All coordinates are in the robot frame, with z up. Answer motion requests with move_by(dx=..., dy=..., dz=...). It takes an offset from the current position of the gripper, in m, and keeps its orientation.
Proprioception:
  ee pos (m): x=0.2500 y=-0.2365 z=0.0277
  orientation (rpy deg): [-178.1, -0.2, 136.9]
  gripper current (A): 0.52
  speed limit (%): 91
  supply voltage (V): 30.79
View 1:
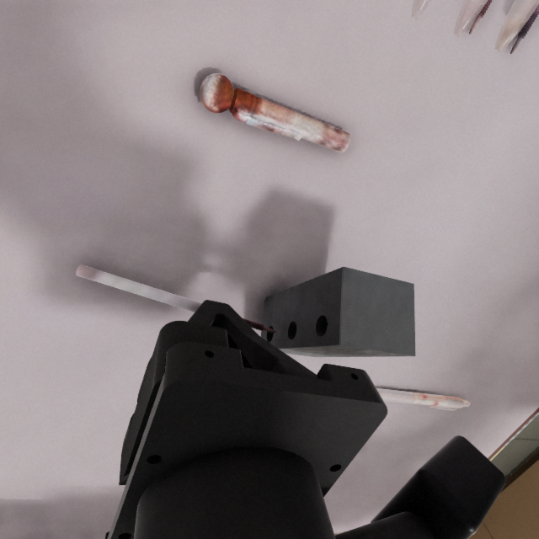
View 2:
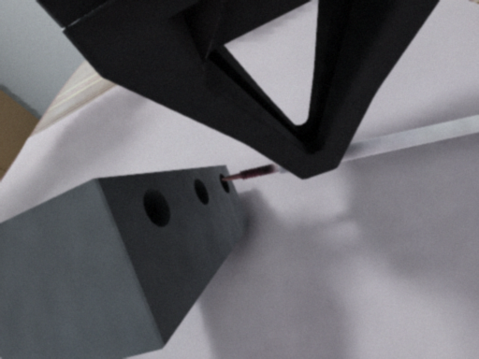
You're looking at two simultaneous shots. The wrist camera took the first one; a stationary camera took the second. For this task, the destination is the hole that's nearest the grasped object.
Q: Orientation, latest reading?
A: [-178.1, -0.2, 136.9]
